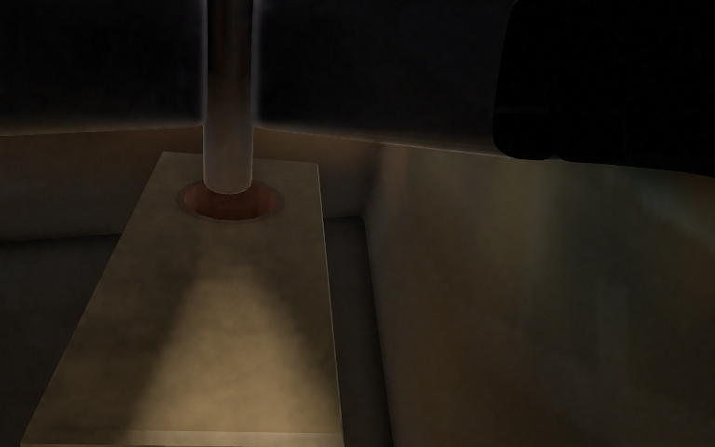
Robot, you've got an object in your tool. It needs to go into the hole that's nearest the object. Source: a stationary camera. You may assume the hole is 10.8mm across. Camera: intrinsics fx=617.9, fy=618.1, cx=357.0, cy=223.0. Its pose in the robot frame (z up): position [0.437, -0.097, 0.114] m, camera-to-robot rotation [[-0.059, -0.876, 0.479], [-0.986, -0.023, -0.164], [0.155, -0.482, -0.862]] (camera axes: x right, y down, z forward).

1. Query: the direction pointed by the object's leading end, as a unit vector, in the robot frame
[-0.50, 0.01, -0.86]

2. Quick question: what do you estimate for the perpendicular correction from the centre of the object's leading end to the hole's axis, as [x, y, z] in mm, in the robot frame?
[0.5, -0.4, -0.3]

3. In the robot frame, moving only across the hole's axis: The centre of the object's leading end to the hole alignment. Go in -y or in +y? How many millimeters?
-y, 0.4 mm

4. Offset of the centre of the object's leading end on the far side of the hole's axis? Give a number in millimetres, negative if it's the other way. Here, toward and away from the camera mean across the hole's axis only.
-0.6

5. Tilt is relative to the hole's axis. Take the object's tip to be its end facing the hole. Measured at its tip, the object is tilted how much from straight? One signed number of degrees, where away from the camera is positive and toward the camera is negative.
+3°
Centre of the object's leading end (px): (227, 184)
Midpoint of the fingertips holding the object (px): (235, 65)
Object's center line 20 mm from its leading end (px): (229, 10)
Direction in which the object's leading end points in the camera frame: [-0.12, 0.86, 0.50]
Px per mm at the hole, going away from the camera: 3.7
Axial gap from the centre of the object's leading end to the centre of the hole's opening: 2.1 mm
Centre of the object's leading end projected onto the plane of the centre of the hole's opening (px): (227, 201)
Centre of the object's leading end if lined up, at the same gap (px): (231, 183)
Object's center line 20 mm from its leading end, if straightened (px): (232, 9)
